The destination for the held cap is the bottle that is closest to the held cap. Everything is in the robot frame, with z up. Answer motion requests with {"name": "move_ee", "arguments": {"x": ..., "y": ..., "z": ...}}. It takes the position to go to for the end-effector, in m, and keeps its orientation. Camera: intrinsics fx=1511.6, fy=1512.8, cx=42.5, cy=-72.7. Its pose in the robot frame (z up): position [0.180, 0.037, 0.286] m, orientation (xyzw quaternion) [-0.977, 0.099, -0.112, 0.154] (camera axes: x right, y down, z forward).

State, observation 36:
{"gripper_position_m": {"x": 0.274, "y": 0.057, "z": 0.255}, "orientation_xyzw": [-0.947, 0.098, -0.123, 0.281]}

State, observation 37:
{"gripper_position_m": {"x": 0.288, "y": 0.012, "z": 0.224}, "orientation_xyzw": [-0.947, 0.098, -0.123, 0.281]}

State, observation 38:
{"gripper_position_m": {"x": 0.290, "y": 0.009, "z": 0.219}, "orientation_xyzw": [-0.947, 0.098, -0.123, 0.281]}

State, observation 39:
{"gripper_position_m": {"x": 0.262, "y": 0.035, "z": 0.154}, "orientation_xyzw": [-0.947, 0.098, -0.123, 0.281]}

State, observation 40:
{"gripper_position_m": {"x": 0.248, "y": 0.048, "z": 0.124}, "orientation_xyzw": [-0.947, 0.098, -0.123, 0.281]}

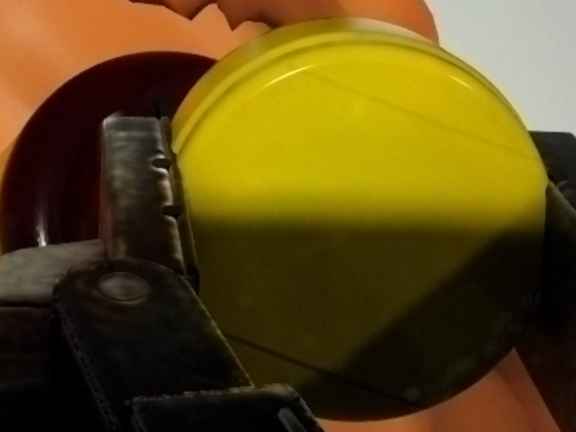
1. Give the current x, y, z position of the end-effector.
{"x": 0.248, "y": 0.048, "z": 0.124}
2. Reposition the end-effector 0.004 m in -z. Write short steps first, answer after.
Now at {"x": 0.248, "y": 0.048, "z": 0.124}
Move by {"x": 0.000, "y": 0.000, "z": -0.004}
x: 0.248 + 0.000 = 0.248
y: 0.048 + 0.000 = 0.048
z: 0.124 - 0.004 = 0.120
Answer: {"name": "move_ee", "arguments": {"x": 0.248, "y": 0.048, "z": 0.120}}
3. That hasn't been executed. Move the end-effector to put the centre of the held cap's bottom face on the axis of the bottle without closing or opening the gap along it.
{"name": "move_ee", "arguments": {"x": 0.244, "y": 0.052, "z": 0.124}}
